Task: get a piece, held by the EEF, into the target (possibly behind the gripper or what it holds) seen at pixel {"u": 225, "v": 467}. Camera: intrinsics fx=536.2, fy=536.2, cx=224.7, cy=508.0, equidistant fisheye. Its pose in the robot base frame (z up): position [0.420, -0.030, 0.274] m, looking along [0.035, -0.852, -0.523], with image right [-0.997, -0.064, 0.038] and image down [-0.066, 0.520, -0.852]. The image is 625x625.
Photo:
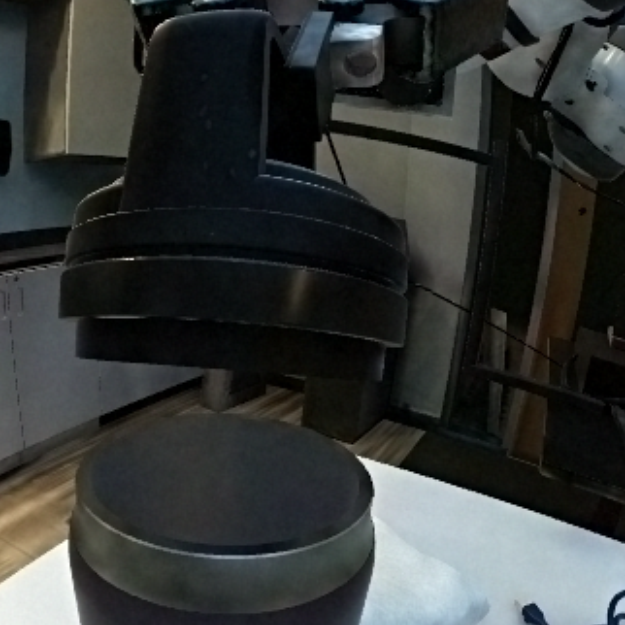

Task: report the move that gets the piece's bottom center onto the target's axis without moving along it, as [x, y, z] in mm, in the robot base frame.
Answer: [0.0, -5.5, 0.0]

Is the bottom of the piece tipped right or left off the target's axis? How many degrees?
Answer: left, 2.0°

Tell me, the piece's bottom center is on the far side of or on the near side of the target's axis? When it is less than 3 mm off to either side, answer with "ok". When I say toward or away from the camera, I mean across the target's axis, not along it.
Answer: near side

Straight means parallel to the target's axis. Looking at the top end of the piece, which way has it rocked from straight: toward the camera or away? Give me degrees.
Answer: Away from the camera, 14.1°

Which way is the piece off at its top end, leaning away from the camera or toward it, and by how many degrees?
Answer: Away from the camera, 14.1°

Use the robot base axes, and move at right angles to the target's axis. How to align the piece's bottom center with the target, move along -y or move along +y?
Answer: -y

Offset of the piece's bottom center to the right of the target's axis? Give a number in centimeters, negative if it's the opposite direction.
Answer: 0.0

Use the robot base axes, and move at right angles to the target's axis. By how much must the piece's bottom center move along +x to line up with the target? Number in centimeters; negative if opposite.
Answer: 0.0
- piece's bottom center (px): (228, 363)
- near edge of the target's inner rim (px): (222, 545)
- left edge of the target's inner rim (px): (92, 462)
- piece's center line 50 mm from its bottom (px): (245, 155)
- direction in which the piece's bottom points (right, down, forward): [-0.08, 0.95, 0.30]
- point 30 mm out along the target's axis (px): (230, 355)
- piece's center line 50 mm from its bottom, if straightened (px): (238, 142)
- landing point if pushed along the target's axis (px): (223, 477)
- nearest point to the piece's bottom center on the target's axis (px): (230, 357)
